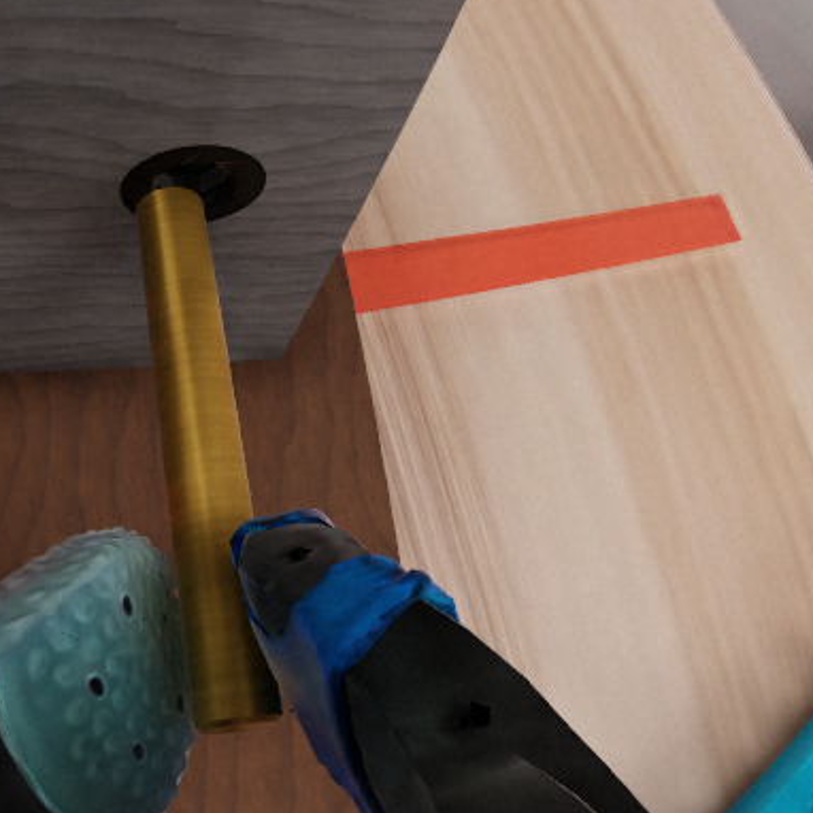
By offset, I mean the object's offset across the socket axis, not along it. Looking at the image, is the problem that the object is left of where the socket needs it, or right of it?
It's left of it.
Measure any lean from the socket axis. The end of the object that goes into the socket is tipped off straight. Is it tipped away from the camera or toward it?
away
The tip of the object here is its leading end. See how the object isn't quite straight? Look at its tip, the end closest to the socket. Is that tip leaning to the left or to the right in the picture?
Left
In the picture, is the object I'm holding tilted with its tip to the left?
Yes
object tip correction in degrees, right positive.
2
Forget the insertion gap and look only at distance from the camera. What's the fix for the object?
Move it away from the camera.
